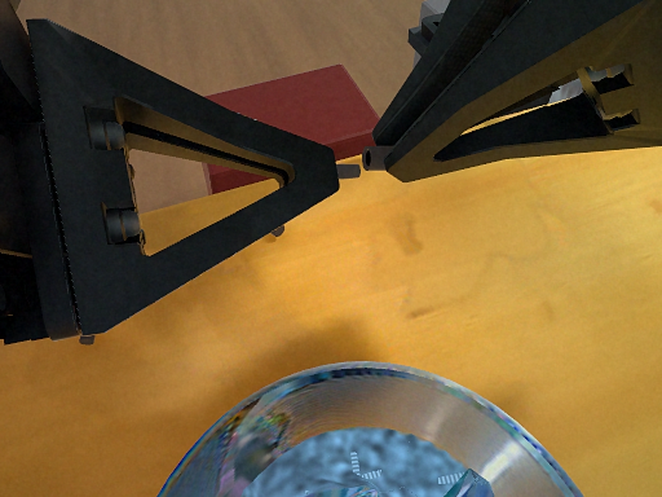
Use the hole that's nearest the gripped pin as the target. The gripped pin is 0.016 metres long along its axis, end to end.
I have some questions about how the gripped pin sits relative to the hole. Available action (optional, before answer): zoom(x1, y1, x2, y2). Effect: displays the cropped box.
zoom(280, 120, 410, 250)
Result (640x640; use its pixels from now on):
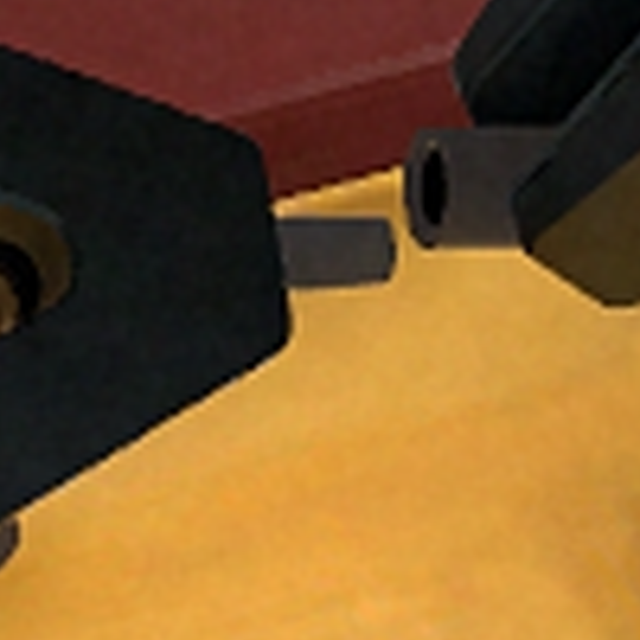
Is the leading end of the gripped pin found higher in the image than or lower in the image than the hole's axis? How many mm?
lower, 4.1 mm
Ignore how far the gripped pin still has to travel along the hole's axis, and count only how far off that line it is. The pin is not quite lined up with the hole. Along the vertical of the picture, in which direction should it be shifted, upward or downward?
Upward
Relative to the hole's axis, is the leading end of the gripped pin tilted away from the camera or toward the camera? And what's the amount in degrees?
0 deg
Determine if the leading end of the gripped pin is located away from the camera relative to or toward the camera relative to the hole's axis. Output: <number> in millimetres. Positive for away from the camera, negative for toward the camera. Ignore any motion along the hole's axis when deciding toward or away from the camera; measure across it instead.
-1.4
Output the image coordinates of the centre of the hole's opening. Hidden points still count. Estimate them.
[427, 188]
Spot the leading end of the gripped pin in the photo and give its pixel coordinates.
[383, 250]
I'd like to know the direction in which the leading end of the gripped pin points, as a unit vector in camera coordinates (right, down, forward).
[0.95, -0.09, 0.31]
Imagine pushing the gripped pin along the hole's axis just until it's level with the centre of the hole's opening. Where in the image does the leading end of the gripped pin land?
[435, 249]
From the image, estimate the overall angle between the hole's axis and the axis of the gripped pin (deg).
1 deg
